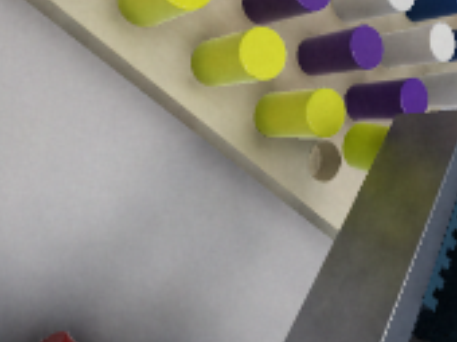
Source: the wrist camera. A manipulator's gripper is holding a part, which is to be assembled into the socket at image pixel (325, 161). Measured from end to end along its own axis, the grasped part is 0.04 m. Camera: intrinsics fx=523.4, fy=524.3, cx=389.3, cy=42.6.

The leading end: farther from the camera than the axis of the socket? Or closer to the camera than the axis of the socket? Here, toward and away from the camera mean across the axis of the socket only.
Closer
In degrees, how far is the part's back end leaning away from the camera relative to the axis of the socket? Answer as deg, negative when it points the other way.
-4
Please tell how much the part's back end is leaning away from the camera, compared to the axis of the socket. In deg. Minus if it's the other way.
-4
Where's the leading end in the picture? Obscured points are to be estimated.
(360, 145)
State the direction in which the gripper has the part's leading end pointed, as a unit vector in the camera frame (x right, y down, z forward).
[-0.64, 0.02, 0.77]
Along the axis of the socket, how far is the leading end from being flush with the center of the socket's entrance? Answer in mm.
27.4 mm
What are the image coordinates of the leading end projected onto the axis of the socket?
(378, 164)
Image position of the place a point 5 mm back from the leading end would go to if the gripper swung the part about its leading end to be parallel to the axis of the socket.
(371, 146)
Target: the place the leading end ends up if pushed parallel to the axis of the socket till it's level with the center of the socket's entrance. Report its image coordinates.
(308, 144)
